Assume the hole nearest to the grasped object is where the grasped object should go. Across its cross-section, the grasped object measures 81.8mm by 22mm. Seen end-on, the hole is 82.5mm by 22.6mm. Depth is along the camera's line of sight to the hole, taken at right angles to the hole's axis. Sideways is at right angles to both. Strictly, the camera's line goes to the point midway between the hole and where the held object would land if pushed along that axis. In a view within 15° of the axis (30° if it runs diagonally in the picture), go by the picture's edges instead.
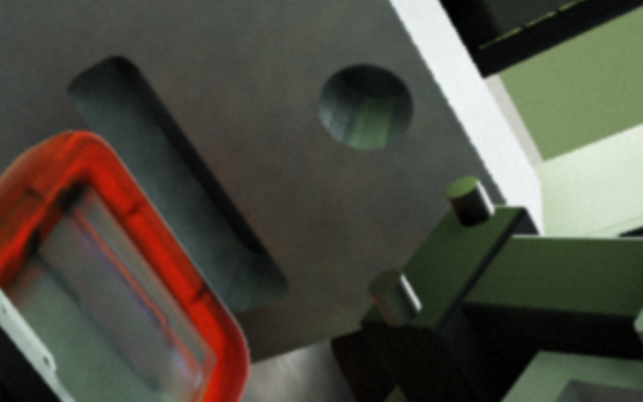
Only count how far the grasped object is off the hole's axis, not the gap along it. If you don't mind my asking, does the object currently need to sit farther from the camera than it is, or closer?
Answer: closer
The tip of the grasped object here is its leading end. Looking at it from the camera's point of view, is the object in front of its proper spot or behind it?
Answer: behind
